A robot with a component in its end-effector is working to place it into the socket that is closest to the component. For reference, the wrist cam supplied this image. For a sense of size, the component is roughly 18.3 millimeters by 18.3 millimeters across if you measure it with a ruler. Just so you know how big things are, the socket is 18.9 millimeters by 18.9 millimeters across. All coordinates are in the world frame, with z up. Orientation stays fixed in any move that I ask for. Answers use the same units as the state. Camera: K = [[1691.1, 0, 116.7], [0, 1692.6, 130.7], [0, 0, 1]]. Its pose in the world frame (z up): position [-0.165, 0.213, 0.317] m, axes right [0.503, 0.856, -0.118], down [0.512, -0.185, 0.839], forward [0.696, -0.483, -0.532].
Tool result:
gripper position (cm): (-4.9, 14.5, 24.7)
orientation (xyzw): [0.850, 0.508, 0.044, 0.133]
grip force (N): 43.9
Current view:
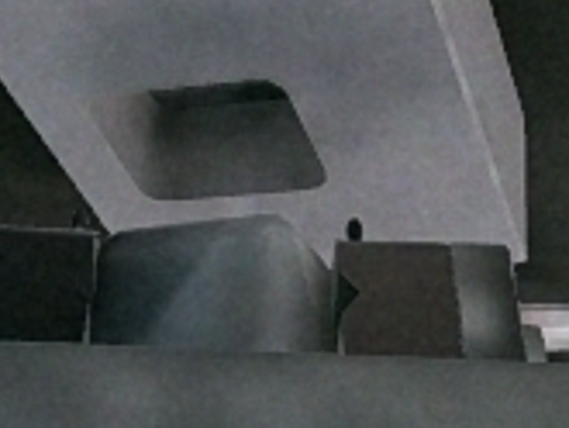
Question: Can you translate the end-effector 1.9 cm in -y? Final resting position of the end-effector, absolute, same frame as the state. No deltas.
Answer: (-4.9, 12.6, 24.7)

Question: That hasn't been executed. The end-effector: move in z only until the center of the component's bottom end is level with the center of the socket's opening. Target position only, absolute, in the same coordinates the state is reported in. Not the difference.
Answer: (-4.9, 14.5, 23.6)
